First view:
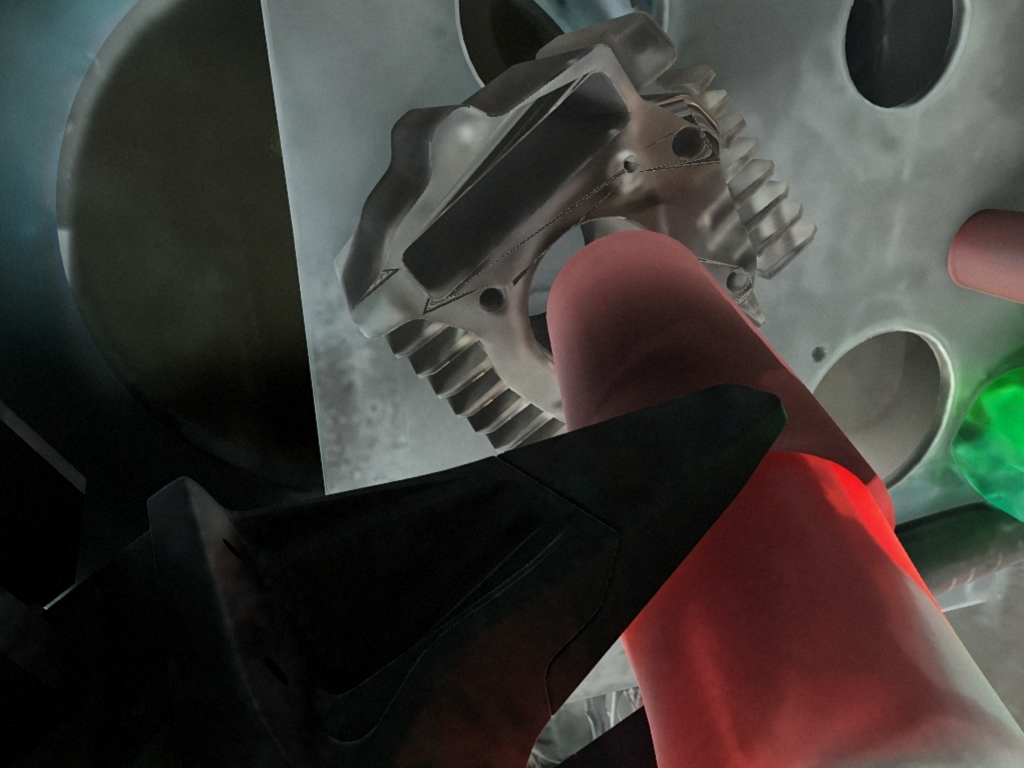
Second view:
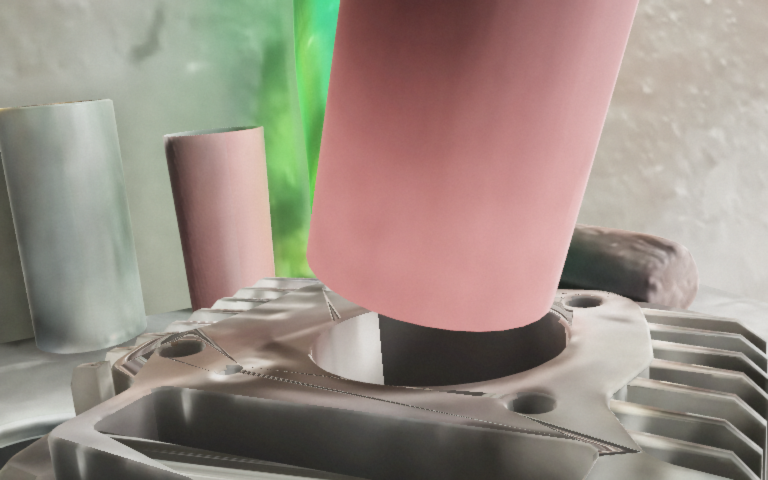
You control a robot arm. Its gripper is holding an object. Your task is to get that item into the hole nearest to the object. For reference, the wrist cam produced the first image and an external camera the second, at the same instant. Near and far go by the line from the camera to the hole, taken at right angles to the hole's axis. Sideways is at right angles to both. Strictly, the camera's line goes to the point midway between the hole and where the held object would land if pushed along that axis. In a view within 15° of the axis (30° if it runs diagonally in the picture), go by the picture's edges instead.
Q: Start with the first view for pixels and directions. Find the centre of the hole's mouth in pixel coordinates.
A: (605, 300)

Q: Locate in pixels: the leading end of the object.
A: (628, 310)

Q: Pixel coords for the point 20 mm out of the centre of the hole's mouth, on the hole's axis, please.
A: (636, 317)

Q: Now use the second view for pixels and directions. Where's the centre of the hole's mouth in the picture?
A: (438, 334)

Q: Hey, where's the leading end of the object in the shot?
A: (429, 269)

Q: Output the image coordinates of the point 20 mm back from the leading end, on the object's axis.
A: (451, 167)

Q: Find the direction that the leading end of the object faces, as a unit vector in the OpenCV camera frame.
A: [-0.17, 0.92, 0.37]

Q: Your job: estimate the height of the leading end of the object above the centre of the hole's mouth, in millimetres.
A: 12.4

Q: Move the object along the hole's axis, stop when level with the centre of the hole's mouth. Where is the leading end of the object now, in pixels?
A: (434, 333)

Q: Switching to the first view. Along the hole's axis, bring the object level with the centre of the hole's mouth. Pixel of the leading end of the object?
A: (609, 300)

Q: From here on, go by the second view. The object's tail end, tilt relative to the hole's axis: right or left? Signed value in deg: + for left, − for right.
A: -14.5

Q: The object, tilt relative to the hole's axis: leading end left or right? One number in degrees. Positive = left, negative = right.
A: 14.5

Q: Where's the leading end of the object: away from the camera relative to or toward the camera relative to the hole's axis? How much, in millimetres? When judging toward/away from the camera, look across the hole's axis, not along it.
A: 1.2 mm away

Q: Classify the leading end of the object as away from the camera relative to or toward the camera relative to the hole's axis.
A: away

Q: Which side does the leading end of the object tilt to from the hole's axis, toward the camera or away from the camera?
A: away

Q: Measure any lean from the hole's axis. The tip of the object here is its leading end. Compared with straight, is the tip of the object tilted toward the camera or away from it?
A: The tip is tilted 9.4° away from the camera.

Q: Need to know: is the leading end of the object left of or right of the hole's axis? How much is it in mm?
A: 0.6 mm left

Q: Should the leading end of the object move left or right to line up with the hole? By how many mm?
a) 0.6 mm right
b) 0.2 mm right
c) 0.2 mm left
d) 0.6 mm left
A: a
